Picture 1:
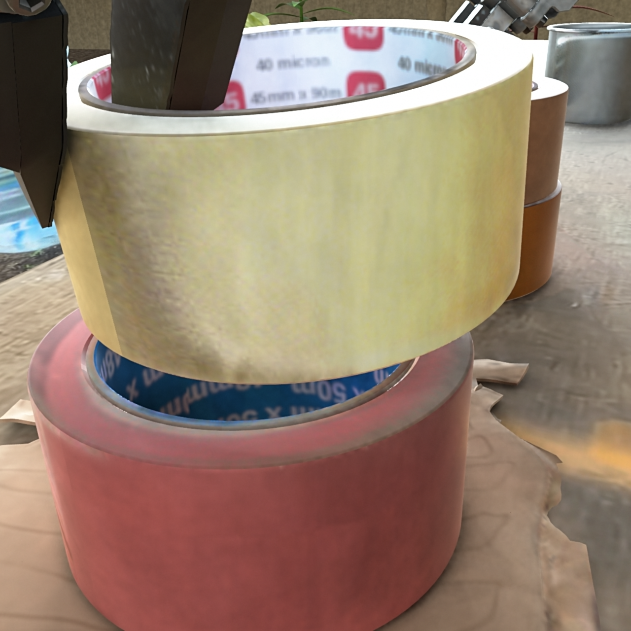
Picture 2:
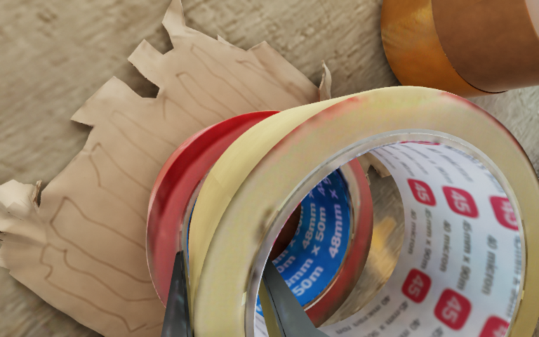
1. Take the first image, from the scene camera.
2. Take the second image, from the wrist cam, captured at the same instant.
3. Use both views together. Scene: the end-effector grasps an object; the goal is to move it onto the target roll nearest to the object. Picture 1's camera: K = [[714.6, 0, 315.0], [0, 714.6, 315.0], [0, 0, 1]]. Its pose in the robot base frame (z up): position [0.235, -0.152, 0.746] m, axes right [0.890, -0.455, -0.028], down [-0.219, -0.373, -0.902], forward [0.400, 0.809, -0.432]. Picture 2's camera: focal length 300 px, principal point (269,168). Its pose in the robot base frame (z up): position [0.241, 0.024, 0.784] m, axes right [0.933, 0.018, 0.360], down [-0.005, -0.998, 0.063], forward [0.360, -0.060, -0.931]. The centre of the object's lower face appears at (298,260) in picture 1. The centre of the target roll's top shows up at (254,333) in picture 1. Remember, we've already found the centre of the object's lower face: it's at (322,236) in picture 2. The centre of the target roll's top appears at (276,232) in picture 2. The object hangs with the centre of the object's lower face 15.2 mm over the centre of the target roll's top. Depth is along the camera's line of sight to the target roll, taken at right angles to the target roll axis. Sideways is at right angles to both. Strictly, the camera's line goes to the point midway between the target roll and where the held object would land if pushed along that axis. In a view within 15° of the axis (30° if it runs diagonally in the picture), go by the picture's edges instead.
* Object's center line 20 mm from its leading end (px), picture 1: (289,179)
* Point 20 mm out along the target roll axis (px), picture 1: (248,253)
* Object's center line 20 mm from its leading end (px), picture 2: (350,256)
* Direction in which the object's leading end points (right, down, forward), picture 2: [-0.28, -0.11, 0.95]
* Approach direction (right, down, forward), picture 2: [-0.36, -0.06, 0.93]
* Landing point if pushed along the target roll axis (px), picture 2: (304,226)
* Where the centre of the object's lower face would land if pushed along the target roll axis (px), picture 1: (300,318)
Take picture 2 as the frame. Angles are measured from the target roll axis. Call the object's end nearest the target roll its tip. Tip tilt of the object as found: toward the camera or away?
As found, the tip is tilted 3° away from the camera.
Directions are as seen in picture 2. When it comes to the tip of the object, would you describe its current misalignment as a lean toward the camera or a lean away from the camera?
Away
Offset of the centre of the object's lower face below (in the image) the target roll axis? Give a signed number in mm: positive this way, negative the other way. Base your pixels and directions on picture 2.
-8.1
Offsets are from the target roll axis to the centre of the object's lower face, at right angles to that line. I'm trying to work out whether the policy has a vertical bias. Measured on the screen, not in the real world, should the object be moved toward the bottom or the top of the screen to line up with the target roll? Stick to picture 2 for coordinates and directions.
Bottom
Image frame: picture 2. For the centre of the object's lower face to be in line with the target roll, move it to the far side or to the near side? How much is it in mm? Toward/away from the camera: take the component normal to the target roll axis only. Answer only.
10.2 mm to the near side
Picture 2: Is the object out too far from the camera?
Yes
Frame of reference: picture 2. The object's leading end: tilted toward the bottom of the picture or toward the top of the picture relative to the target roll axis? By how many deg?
5 deg up
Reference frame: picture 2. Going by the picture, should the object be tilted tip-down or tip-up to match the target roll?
tip-down
